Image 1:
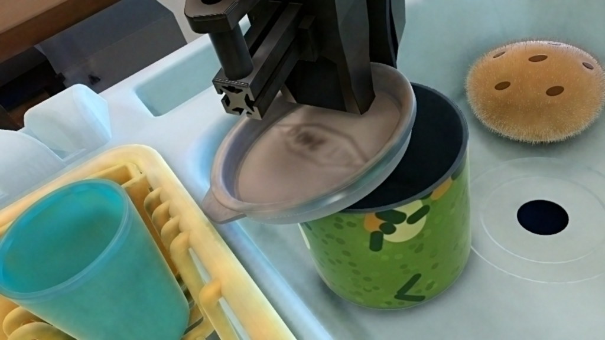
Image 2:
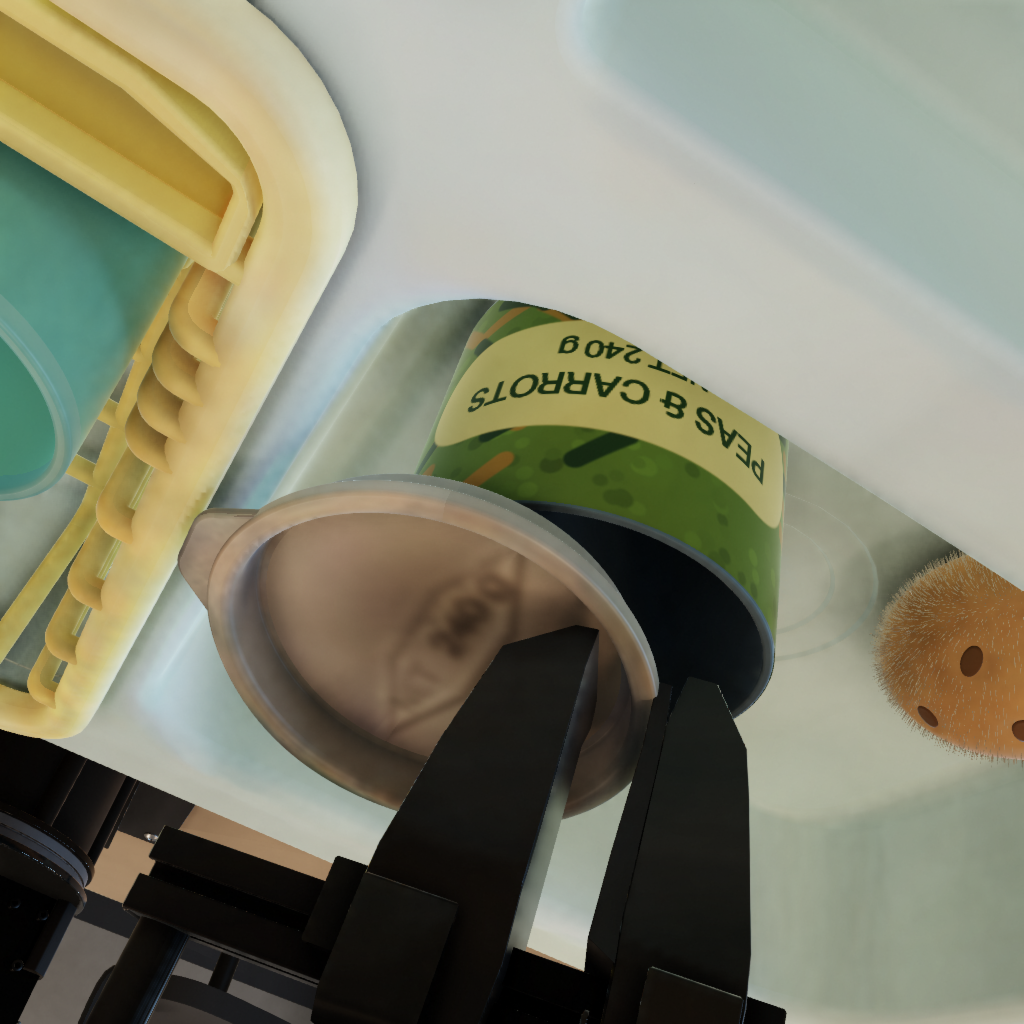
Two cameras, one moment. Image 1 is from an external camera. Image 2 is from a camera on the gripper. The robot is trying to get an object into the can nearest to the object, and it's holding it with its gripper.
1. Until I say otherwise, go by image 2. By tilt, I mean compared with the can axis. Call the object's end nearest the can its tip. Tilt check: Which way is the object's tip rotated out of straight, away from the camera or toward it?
The tip is rotated 12° away from the camera.

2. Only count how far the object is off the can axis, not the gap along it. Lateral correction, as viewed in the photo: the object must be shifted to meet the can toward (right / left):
Right

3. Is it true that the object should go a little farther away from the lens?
Yes
